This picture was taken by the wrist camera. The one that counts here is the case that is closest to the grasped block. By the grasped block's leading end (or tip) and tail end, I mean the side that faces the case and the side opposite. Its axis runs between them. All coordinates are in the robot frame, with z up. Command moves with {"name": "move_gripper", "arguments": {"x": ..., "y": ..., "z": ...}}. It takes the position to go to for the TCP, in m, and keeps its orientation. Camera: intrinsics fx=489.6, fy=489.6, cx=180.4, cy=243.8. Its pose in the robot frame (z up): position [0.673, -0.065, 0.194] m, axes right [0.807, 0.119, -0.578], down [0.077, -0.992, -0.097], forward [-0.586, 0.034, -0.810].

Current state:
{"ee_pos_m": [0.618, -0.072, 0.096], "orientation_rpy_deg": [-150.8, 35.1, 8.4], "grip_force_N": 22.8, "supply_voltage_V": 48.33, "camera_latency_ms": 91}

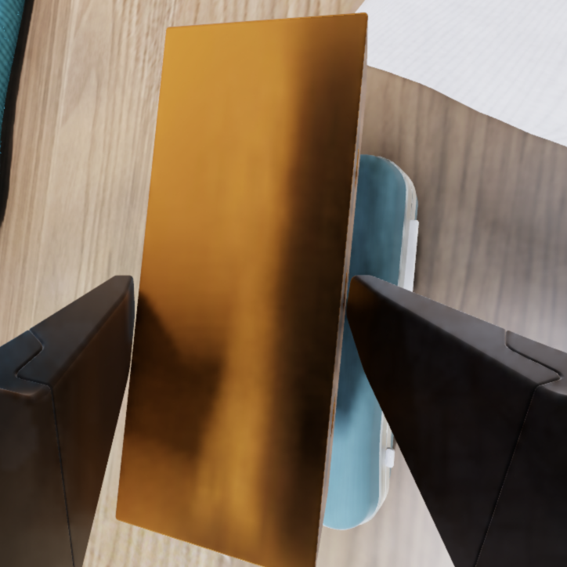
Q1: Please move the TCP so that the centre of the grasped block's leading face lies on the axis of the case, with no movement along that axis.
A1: {"name": "move_gripper", "arguments": {"x": 0.602, "y": -0.087, "z": 0.096}}
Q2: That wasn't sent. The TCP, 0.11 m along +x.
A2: {"name": "move_gripper", "arguments": {"x": 0.728, "y": -0.072, "z": 0.096}}
